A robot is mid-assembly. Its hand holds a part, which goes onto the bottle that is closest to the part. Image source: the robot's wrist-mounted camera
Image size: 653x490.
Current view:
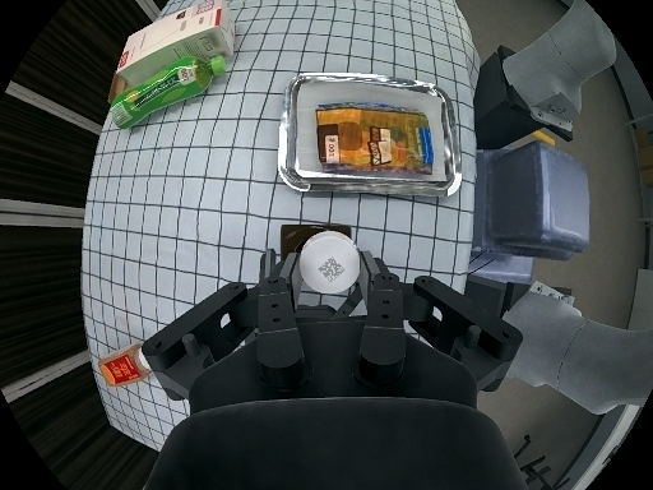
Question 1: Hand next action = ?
Tilt the part's back end 13 degrees toward the top of the picture, pivoting on its leading end. Shift the part 1.05 cm to the left. Then push it straight on.
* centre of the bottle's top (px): (314, 259)
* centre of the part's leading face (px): (329, 260)
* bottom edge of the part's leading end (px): (329, 286)
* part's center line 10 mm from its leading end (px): (329, 265)

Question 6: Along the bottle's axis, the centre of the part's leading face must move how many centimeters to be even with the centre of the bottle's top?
Unclear when looking along the axis: roughly 0.00 to 1.50 cm. A look from the side would help.
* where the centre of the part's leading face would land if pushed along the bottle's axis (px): (329, 258)
